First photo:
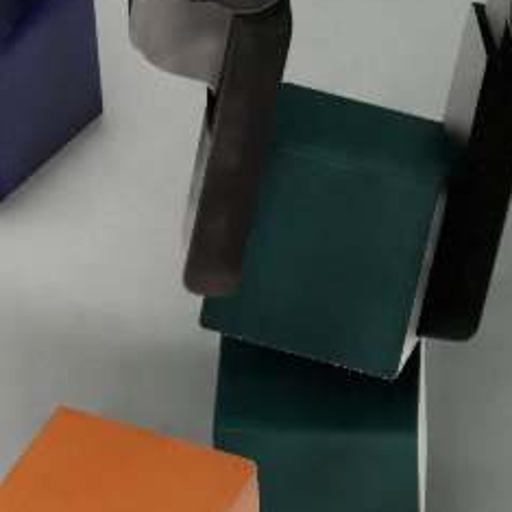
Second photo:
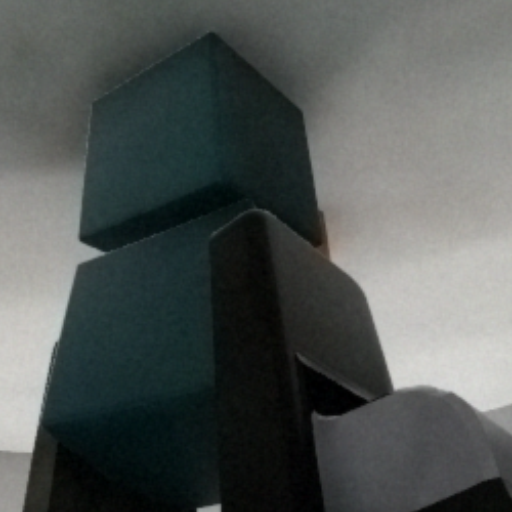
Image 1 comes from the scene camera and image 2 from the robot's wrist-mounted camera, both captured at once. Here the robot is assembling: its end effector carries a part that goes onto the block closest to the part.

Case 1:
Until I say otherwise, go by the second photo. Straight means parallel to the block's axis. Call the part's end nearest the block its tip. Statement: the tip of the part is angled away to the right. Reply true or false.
true
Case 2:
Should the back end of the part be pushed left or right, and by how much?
Right, 2°
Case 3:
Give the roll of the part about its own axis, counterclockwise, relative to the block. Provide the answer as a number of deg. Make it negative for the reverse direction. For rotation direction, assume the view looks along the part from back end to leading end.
-11
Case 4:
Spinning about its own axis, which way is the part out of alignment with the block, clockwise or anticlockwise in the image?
It's out clockwise.
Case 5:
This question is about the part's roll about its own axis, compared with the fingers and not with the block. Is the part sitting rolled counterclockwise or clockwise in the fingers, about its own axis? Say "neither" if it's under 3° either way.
Clockwise
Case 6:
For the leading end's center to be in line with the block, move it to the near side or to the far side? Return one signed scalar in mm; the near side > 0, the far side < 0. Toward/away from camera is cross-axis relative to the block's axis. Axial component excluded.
0
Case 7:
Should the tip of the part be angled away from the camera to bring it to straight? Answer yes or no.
no
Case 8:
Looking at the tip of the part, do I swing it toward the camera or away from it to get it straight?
Toward
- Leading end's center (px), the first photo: (316, 322)
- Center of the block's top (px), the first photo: (318, 365)
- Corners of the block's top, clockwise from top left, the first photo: (222, 299), (424, 300), (419, 435), (209, 433)
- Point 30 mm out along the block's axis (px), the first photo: (311, 179)
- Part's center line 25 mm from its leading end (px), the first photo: (357, 136)
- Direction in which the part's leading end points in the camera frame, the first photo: [-0.18, 0.91, 0.36]
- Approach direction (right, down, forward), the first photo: [0.07, 0.77, 0.64]
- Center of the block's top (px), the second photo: (203, 246)
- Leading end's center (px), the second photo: (204, 293)
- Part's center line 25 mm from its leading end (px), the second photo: (204, 456)
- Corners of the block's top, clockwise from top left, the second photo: (73, 242), (221, 179), (327, 246), (191, 291)
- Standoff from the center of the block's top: 7 mm
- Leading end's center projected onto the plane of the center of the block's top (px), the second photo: (203, 246)
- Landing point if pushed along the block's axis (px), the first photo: (318, 365)
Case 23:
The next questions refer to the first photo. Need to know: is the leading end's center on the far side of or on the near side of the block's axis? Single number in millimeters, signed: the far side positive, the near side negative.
0
